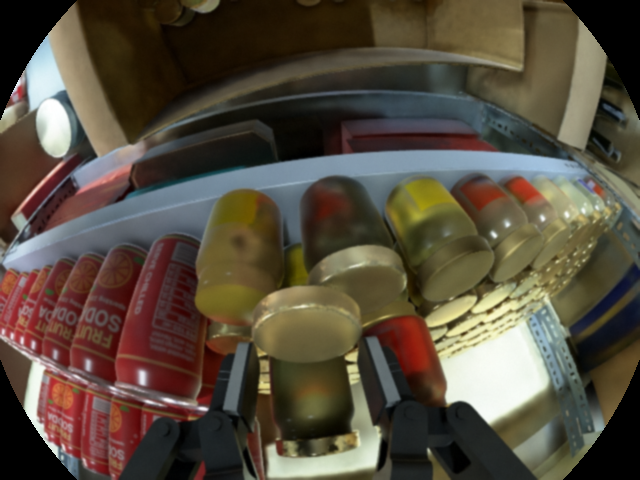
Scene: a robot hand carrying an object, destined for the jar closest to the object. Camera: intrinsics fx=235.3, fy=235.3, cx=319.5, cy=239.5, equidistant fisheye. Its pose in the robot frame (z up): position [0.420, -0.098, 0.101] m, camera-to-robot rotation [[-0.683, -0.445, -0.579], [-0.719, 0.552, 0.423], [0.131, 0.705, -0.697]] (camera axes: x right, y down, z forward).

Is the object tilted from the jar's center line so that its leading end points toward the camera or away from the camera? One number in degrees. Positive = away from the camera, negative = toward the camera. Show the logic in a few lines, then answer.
If it were straight, the object would be seen about 65° from end-on
It's seen about 55° from end-on
Its rear end leans 65 - 55 = 10° toward the camera, so its leading end points away from the camera
Answer: +10

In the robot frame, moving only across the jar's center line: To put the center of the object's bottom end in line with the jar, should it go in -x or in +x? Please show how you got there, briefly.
Move right ≈ -34.2 mm, along [-0.80, -0.60, 0.00]
Move away from the camera ≈ 6.1 mm, along [-0.60, 0.80, 0.00]
x: -34.2 × -0.8 + 6.1 × -0.6 = 23.7 mm
Answer: +x

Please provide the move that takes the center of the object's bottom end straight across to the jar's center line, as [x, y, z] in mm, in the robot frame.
[23.8, 25.4, 0.0]

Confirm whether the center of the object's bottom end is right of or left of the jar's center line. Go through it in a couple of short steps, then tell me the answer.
Leading end at (306, 321), jar at (236, 308)
Gap along the axis ≈ 10.3 mm
Pushed straight on, it lands at (304, 303)
Its miss has a component of 68.7 px right
Scale that way ≈ 2.01 px/mm
Offset = 68.7 / 2.01 = 34.2 mm
Answer: right

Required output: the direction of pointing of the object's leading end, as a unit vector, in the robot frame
[-0.16, 0.09, -0.98]

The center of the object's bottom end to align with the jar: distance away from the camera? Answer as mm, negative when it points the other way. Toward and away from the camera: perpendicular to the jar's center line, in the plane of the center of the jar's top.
+6.1

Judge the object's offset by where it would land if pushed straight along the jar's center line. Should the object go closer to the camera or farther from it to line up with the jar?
Farther

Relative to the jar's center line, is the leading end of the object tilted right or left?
right

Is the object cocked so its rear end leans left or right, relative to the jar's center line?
left

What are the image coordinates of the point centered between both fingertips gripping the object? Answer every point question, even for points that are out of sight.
(308, 360)

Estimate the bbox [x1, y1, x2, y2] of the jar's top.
[194, 284, 278, 326]

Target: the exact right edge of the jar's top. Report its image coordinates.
(278, 309)

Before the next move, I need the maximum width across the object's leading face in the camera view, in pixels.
108 px

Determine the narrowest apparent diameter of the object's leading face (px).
63 px

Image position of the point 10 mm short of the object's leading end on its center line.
(307, 339)

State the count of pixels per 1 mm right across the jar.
1.9
